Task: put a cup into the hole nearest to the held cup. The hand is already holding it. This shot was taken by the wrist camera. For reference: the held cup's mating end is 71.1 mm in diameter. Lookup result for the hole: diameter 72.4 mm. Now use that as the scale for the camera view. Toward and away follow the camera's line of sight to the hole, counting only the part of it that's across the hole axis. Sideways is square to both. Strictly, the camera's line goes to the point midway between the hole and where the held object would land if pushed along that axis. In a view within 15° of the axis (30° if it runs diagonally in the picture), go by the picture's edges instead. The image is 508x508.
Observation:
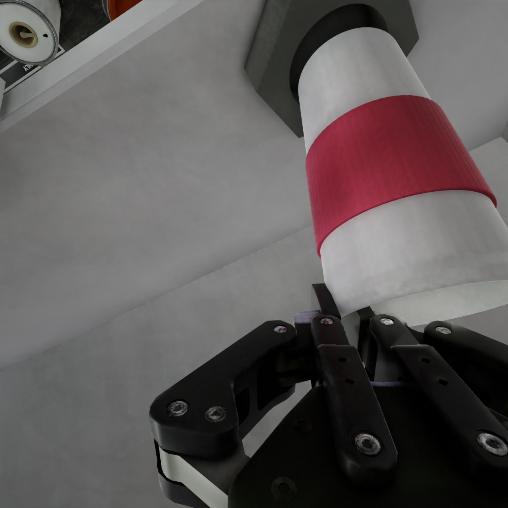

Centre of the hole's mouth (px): (338, 65)
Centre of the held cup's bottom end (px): (347, 79)
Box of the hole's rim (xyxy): [289, 3, 388, 112]
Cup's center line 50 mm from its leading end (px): (366, 135)
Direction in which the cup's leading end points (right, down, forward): [-0.11, -0.91, 0.41]
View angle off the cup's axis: 42°
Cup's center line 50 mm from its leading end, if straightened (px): (383, 124)
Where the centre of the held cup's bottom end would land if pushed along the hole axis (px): (337, 66)
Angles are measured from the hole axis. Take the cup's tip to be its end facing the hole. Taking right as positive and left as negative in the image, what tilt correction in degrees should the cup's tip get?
-12°
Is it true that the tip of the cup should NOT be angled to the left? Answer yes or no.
no
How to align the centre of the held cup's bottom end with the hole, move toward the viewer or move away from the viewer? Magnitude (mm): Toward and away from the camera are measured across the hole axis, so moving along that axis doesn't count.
Toward, 0.3 mm
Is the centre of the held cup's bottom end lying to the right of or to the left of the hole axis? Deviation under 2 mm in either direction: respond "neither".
neither
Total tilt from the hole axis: 13°
